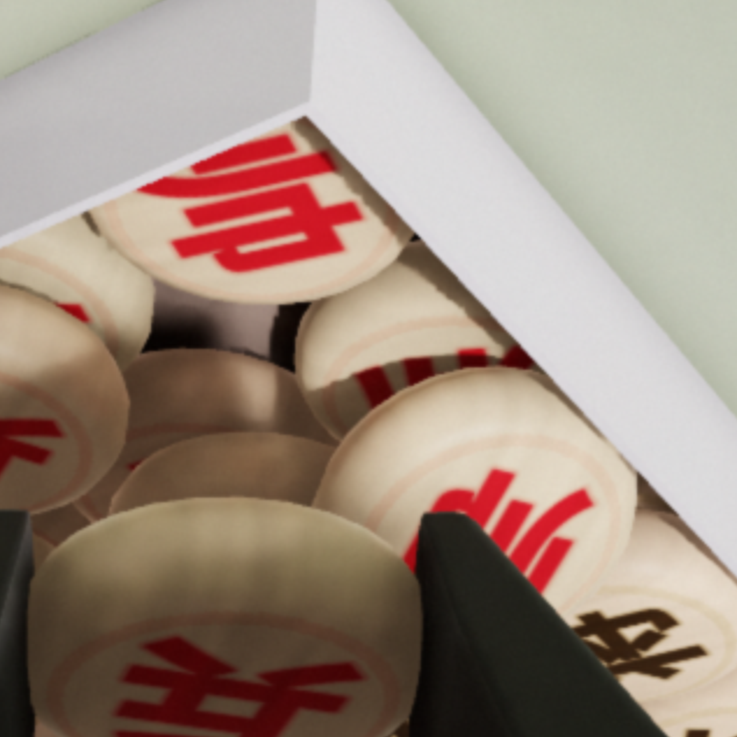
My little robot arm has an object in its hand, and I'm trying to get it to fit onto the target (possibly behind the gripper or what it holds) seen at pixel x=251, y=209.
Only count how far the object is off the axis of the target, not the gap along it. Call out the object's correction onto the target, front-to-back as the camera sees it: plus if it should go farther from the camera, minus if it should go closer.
-4 mm
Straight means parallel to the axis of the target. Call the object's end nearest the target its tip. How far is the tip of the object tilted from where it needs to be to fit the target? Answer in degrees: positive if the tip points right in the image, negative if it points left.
-4°
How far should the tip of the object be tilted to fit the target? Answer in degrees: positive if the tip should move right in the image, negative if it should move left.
+4°
